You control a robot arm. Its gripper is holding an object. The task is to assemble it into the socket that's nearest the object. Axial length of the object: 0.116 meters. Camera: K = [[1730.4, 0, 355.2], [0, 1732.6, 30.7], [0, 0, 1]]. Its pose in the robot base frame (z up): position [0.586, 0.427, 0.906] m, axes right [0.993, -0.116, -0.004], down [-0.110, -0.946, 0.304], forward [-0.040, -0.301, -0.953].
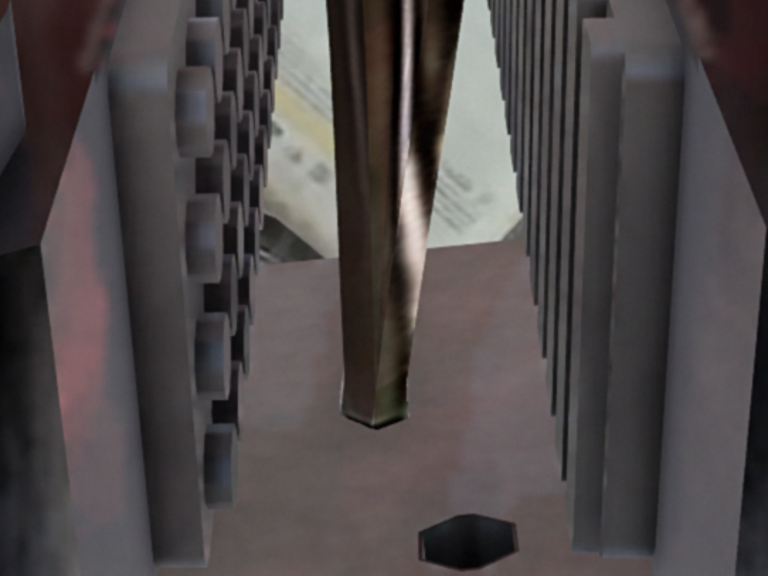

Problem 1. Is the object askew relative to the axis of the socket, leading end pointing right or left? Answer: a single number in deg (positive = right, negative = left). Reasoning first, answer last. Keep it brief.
Leading end at x=374, y=408
20 mm back along its center line: x=378, y=176
If it were straight, that would be at x=342, y=157
The difference has a component of 34.7 px right
At about 14.4 px/mm, that's 34.7 / 14.4 = 2.4 mm
Its tail end leans asin(2.4 / 20) = 7° that way, so its leading end points left
Final answer: -7
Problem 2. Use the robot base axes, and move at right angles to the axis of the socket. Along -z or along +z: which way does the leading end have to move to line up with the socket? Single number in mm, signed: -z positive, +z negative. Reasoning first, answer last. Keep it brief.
Move right ≈ 5.7 mm, along [1.00, 0.00, -0.03]
Move to the far side ≈ -0.7 mm, along [-0.03, 0.00, -1.00]
z: 5.7 × -0.03 + -0.7 × -1.0 = 0.5 mm
Final answer: -0.5
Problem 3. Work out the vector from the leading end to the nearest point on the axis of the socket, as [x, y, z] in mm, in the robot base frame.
[5.7, 0.0, 0.5]
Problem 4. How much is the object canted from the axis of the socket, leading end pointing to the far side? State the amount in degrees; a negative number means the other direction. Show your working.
If it were straight, the object would be seen about 60° from end-on
It's seen about 51° from end-on
Its tail end leans 60 - 51 = 9° to the near side, so its leading end points to the far side
Final answer: 9
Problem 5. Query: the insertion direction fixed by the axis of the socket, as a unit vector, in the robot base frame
[0.00, -1.00, 0.00]
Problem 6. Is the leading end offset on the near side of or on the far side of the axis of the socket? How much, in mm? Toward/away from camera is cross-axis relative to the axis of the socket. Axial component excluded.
0.7 mm to the far side
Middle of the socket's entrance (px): x=467, y=541
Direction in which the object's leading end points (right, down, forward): [-0.01, 0.89, 0.45]
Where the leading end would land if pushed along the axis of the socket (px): x=392, y=545
